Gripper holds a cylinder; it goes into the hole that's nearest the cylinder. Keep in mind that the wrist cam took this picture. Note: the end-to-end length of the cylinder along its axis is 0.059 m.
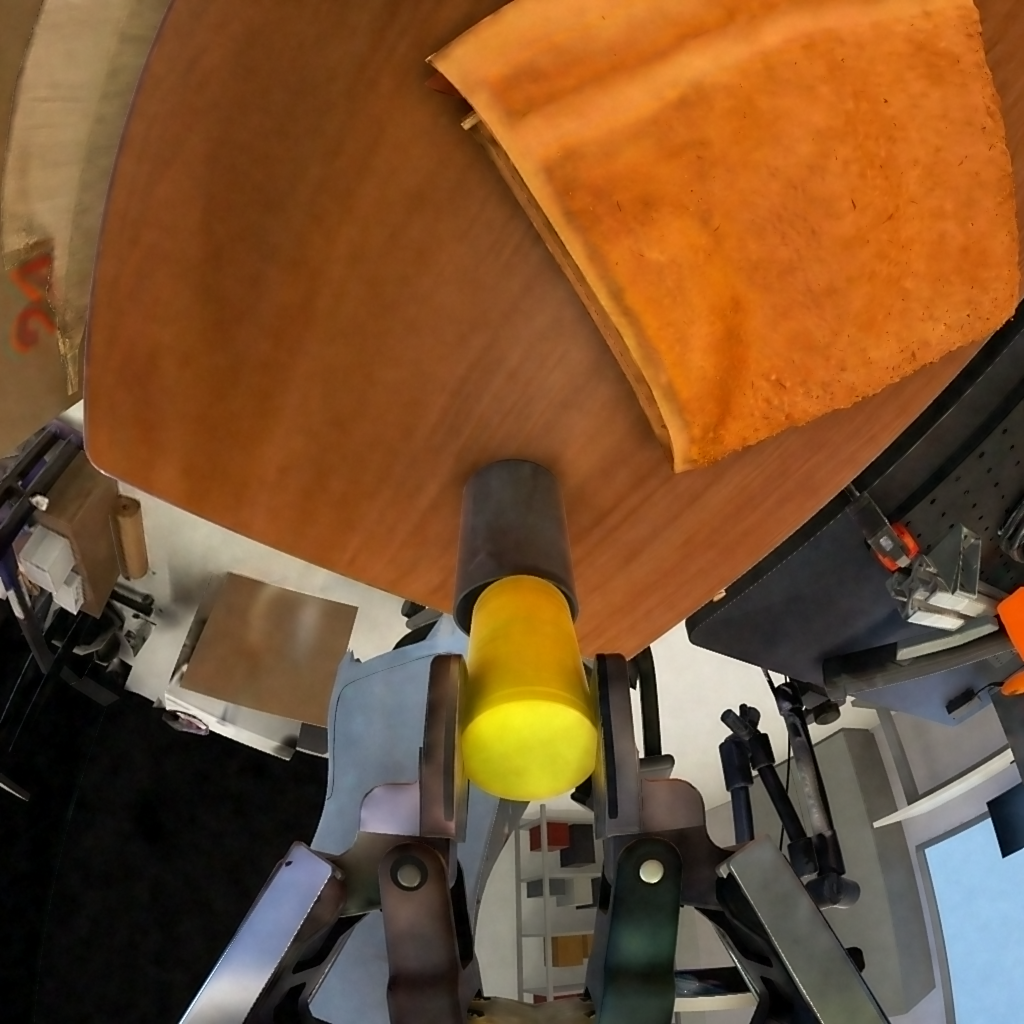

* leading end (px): (521, 619)
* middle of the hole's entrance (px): (515, 615)
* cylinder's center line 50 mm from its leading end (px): (527, 727)
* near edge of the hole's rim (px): (514, 577)
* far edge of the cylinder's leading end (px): (522, 659)
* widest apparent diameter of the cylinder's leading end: 97 px
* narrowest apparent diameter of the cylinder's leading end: 85 px
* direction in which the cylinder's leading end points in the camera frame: [-0.01, -0.29, 0.96]
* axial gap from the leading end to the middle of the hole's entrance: 14.3 mm
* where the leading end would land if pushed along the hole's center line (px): (520, 582)
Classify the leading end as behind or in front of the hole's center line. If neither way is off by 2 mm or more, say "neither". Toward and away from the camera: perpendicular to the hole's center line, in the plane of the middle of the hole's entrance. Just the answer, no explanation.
in front
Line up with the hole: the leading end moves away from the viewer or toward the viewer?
away
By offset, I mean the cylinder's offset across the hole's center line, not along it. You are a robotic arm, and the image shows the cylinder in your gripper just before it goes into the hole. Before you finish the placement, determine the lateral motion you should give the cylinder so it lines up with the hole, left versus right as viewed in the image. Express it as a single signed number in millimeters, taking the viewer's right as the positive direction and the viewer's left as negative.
-1.8 mm
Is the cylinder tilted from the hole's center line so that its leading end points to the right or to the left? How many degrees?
left, 1 deg
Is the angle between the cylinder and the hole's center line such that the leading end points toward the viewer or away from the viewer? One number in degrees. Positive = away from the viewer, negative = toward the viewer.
26
